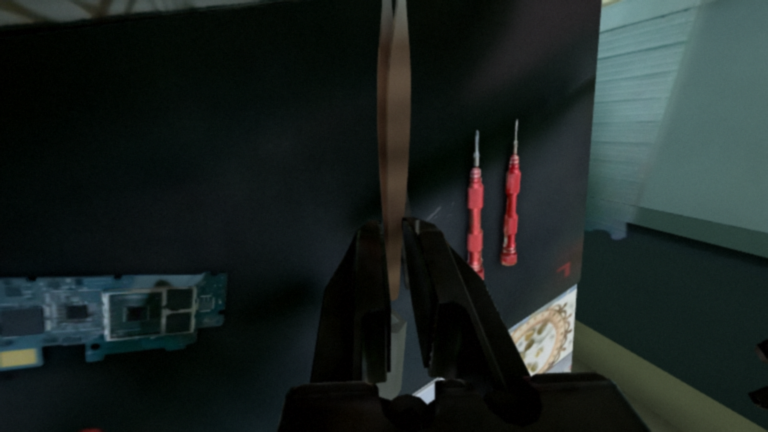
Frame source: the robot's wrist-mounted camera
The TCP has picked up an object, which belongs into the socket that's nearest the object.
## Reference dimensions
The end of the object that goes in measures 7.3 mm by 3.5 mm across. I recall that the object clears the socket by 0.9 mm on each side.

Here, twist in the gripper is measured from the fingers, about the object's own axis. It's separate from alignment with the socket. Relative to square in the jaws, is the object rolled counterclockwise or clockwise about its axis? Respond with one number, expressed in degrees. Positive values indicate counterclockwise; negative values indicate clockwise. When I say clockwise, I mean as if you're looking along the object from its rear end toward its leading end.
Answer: 29
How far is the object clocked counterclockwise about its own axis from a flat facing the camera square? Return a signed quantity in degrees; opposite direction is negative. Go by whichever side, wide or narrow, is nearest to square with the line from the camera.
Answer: 34
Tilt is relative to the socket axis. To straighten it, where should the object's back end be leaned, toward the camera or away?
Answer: It should be leaned away from the camera.
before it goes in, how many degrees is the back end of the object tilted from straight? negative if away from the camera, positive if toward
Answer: +12°
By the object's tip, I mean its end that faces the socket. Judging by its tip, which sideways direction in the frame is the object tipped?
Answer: Right
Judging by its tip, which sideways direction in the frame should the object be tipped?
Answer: Left
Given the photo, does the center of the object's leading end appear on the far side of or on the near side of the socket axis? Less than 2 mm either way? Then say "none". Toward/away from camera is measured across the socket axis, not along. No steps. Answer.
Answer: far side
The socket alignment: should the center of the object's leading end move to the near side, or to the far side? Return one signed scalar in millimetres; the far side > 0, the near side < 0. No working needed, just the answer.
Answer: -3
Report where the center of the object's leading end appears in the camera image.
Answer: (393, 298)
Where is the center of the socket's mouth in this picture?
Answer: (386, 321)
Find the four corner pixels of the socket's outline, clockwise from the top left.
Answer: (375, 320), (391, 315), (397, 321), (381, 327)
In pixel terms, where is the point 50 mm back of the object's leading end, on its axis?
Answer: (393, 201)
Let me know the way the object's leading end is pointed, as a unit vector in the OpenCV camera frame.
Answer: [0.02, 0.89, 0.46]
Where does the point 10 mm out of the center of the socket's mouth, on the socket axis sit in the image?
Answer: (387, 302)
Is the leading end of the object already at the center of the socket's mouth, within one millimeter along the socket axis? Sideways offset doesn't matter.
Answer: no
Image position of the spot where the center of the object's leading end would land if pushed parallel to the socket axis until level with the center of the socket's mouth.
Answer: (392, 317)
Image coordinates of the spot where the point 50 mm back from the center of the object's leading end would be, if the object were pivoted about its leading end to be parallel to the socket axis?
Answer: (400, 194)
